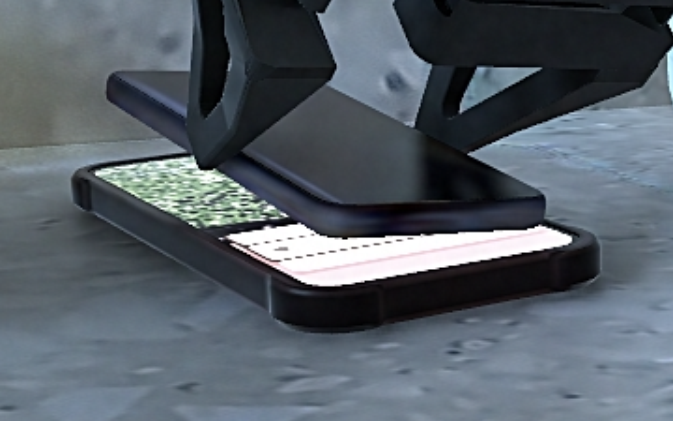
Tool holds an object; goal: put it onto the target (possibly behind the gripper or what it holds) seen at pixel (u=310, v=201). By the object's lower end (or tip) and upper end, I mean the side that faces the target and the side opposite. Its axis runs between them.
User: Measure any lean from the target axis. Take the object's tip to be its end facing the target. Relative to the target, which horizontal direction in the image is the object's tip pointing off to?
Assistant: Left

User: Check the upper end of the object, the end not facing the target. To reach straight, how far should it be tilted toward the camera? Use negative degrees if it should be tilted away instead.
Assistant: -3°
